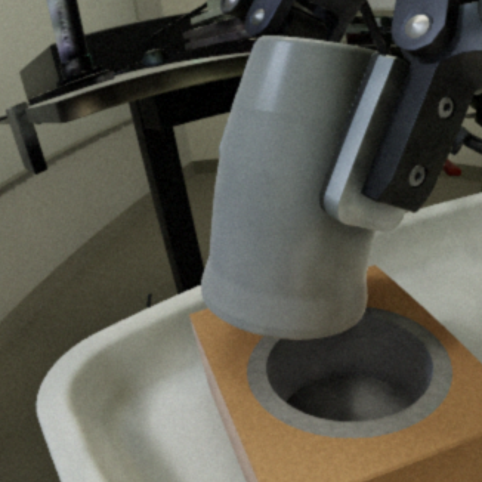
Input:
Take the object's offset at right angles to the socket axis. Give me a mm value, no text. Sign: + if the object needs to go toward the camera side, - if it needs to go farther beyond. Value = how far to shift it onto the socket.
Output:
13.5
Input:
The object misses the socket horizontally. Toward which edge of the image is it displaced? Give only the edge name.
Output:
left
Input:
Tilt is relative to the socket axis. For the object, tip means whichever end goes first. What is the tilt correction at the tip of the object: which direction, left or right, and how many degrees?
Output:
Right, 12°
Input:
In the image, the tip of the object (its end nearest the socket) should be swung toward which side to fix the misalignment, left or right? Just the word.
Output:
right
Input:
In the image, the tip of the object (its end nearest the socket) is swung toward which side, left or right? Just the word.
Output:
left
